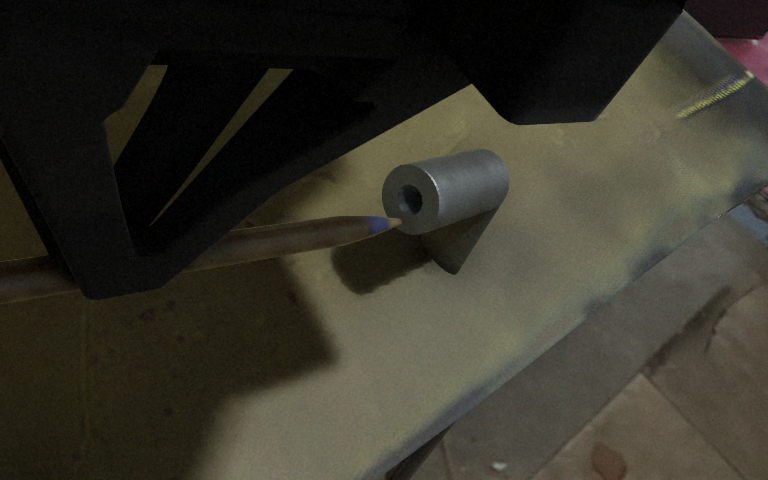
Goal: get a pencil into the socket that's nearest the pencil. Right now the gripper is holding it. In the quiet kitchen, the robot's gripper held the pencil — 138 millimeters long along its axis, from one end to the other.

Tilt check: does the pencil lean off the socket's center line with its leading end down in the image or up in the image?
down

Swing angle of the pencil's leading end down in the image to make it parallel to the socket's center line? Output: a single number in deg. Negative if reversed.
-6

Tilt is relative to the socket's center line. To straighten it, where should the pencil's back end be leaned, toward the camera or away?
It should be leaned toward the camera.

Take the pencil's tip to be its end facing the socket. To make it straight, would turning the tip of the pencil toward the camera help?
No

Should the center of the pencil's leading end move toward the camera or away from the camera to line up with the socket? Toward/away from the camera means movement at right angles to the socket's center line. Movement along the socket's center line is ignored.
toward

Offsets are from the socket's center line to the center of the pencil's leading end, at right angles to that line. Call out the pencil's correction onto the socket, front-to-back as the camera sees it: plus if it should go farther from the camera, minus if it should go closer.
-2 mm

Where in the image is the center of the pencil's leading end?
x=399, y=221

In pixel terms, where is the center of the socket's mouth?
x=409, y=200

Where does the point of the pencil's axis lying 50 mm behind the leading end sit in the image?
x=224, y=248

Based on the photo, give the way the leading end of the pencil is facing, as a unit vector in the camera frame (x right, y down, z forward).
[0.74, -0.13, 0.66]

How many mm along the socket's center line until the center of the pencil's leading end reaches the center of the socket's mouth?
4 mm

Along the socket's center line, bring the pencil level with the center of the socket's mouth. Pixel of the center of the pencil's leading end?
x=409, y=218

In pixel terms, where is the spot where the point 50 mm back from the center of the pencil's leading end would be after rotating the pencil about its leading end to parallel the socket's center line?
x=249, y=269
